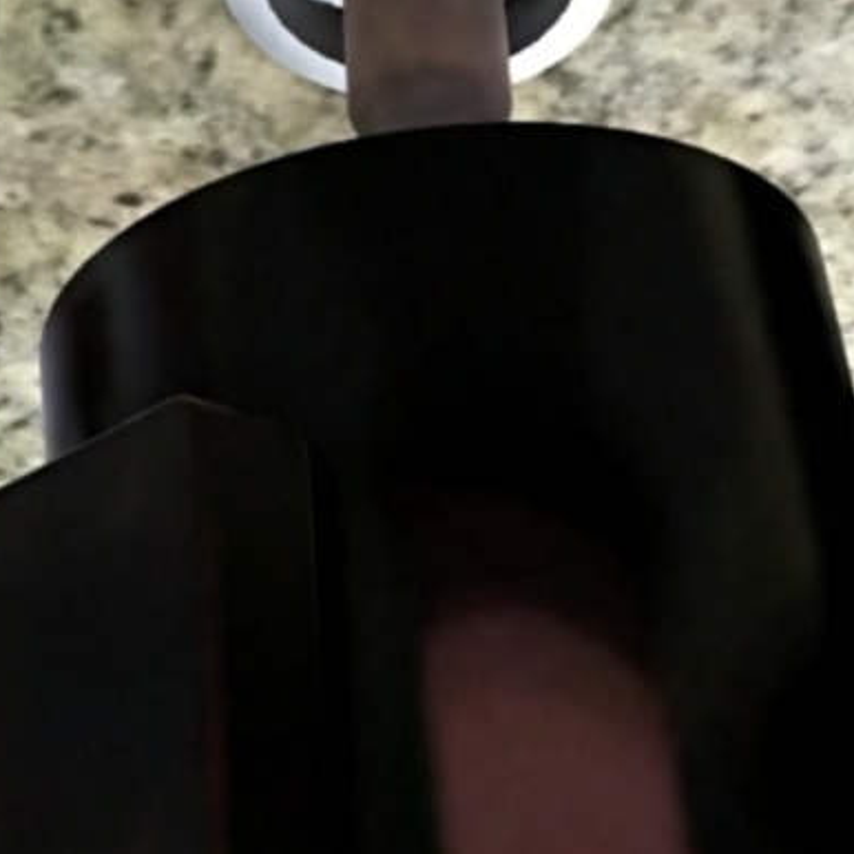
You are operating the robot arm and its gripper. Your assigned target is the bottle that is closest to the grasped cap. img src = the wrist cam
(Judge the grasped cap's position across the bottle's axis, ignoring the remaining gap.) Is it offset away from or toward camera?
Toward
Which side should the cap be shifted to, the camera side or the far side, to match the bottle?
The far side, 1.8 mm.
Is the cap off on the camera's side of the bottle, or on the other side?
the camera's side
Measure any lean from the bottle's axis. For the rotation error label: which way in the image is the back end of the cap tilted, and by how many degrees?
Right, 4°
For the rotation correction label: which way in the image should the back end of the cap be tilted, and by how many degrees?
Left, 4°
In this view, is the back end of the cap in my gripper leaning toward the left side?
No
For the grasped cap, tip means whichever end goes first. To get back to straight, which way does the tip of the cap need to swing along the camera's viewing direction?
Away from the camera
